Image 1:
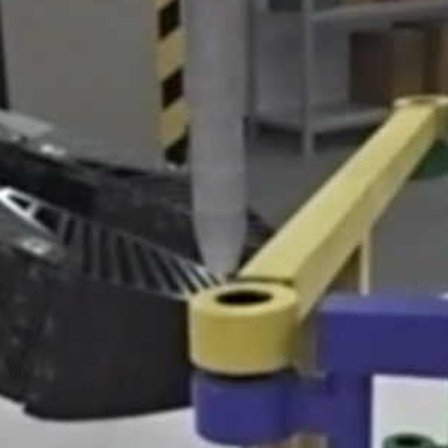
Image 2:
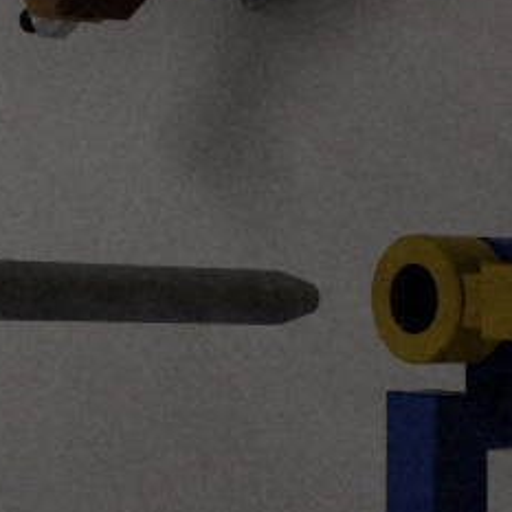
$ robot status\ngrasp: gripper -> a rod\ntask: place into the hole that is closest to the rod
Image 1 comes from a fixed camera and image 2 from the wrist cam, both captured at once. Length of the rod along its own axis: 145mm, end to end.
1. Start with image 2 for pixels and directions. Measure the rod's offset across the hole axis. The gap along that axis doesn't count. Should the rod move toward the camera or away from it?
toward
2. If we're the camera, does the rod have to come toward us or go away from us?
toward us
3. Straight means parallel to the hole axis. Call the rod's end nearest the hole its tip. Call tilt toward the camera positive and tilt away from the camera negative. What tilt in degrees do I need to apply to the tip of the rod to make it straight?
+2°
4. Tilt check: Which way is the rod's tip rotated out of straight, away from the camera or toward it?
The tip is rotated 2° away from the camera.
